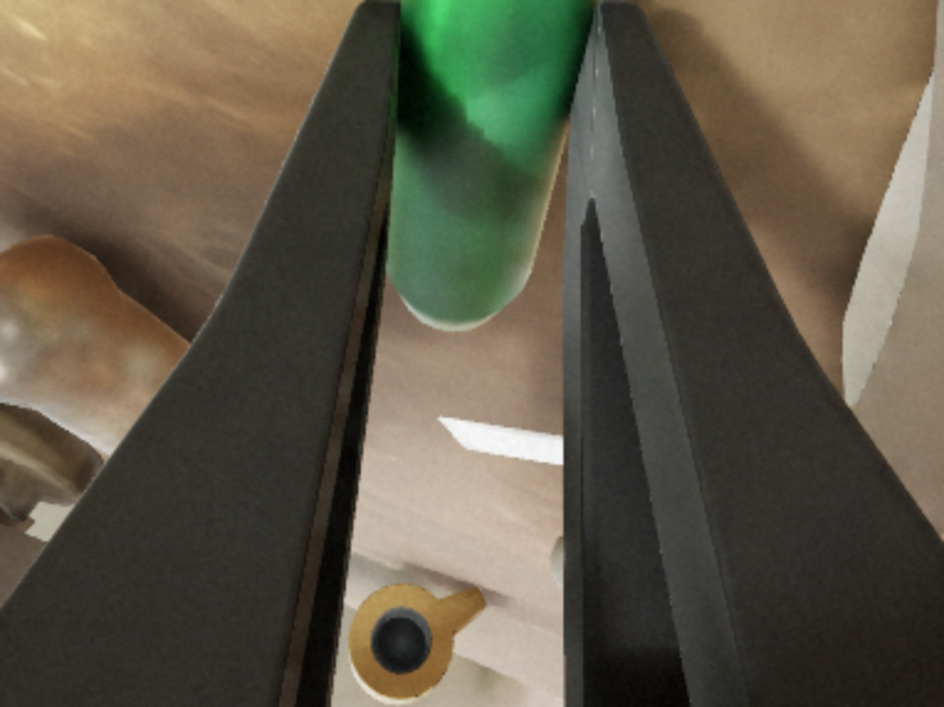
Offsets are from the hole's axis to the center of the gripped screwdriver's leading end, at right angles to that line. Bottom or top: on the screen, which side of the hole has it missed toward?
top
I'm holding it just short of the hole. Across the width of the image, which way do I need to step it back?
To the right.
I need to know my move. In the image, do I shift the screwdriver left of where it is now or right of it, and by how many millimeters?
Right of it, 3 mm
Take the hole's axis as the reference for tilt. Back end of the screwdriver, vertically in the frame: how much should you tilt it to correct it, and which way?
4°, down
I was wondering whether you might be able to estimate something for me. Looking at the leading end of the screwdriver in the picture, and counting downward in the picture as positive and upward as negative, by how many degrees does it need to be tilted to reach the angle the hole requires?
-4°
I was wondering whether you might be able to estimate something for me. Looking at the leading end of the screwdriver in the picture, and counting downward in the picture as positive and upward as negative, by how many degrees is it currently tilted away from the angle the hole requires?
+4°
